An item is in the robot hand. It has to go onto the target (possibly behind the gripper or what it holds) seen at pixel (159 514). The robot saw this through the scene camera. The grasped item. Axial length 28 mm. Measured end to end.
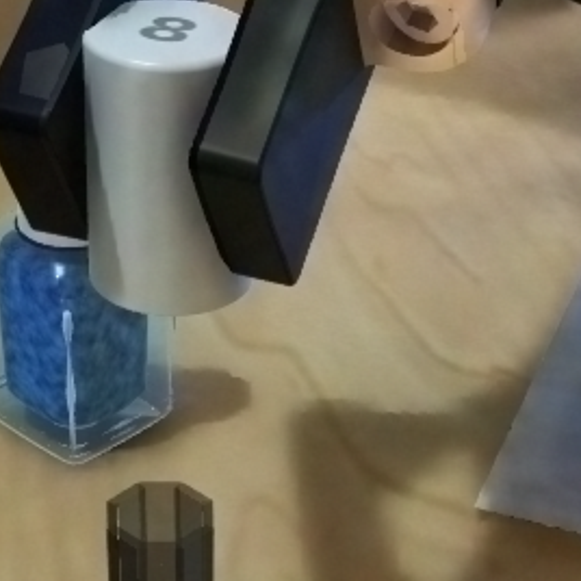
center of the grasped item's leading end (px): [172, 274]
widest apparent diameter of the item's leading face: 165 px
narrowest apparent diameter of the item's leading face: 82 px
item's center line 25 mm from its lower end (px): [169, 53]
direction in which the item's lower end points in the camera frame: [-0.05, 0.77, 0.63]
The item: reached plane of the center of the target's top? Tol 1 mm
no
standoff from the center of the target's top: 31.1 mm
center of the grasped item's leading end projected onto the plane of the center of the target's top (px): [172, 500]
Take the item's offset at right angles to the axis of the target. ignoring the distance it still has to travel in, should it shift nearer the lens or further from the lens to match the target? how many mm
nearer the lens, 2.6 mm
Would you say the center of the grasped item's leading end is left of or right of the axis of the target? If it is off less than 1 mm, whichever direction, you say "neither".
right
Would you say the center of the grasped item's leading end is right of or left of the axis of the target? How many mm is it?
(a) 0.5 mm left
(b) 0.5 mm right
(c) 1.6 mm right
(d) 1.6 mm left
c
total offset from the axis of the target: 3.0 mm
